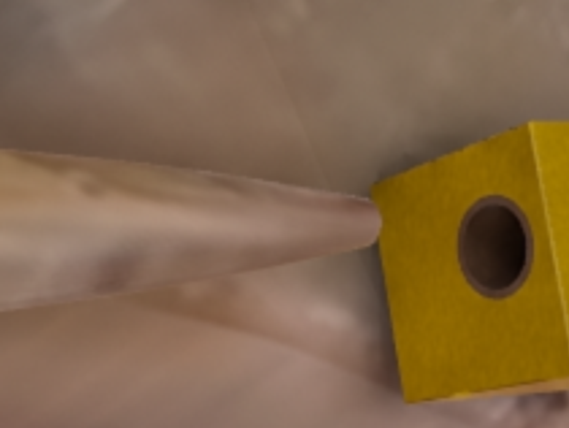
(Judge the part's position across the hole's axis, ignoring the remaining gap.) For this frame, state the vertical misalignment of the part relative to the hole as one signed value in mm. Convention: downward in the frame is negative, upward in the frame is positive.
+5 mm

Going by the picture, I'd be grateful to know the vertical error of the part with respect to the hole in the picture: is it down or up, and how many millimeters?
Up, 5 mm
